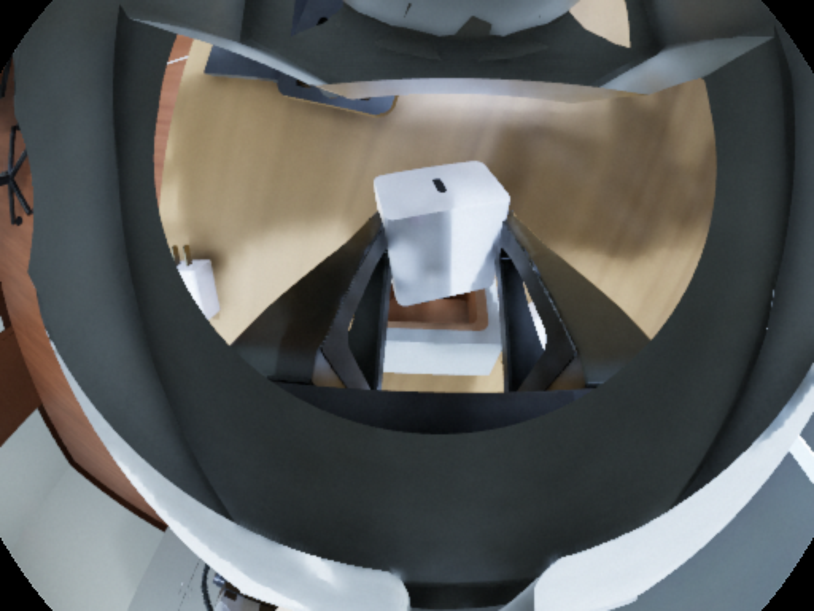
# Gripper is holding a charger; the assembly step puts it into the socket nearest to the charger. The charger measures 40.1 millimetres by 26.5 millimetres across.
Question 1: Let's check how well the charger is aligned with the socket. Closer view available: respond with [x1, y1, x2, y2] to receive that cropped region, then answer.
[360, 170, 600, 410]
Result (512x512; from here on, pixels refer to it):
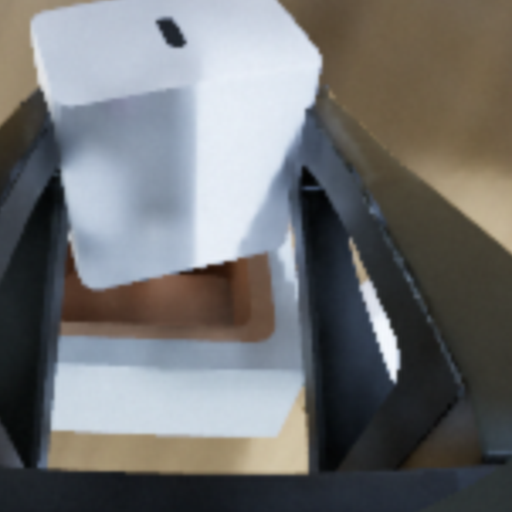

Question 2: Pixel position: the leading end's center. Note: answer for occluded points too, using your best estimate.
[170, 268]

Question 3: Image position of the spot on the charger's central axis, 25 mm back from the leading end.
[171, 186]

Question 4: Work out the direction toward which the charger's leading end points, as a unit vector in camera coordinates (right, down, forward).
[0.07, 0.58, 0.81]

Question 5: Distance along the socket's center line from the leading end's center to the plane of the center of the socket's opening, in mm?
3.3 mm

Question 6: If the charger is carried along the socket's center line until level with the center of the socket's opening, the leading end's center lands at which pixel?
[169, 277]

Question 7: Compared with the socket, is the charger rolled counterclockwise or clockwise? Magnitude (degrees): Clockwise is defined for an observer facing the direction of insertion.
16° counterclockwise

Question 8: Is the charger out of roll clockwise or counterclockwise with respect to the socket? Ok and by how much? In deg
16° counterclockwise

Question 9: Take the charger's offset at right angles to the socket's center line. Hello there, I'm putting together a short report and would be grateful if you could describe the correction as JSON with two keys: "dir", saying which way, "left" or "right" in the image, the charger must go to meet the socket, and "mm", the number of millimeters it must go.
{"dir": "left", "mm": 4.2}

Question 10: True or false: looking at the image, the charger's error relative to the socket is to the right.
True

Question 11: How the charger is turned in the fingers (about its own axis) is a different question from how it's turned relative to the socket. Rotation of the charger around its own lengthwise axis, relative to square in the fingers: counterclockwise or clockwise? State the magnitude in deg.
17° counterclockwise

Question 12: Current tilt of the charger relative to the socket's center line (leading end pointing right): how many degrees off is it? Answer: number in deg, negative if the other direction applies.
3

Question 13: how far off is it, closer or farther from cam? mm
closer, 2.2 mm

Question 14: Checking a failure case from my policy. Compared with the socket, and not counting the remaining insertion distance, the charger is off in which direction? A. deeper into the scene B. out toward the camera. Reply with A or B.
B
